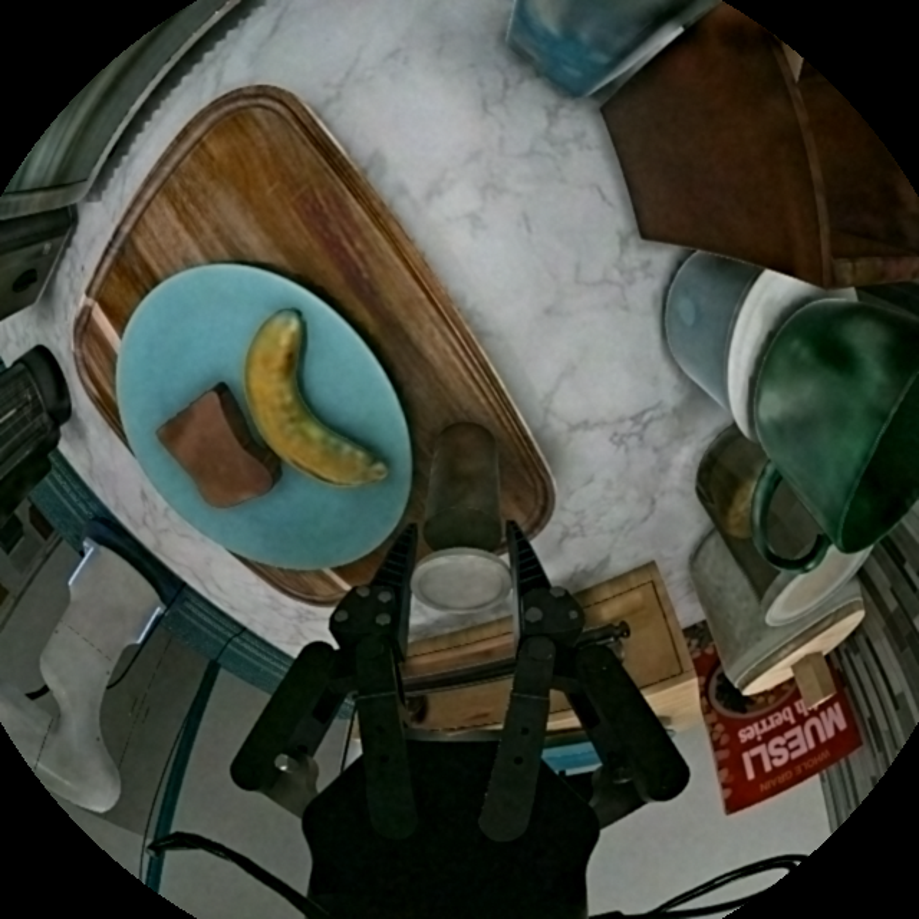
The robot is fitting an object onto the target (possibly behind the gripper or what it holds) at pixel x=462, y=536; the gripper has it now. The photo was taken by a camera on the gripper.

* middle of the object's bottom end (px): [461, 579]
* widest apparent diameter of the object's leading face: 100 px
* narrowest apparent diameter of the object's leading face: 58 px
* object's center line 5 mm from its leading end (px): [461, 588]
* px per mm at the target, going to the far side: 1.4
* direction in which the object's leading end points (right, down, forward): [0.01, -0.58, 0.82]
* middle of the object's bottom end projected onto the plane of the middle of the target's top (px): [463, 529]
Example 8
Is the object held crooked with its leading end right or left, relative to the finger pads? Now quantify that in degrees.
Unclear from this view: somewhere between 19 degrees left and 9 degrees right. A closer look or another angle would help.
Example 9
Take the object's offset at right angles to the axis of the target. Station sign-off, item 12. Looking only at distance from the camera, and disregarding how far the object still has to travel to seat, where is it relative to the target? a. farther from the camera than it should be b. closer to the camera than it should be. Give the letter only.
b
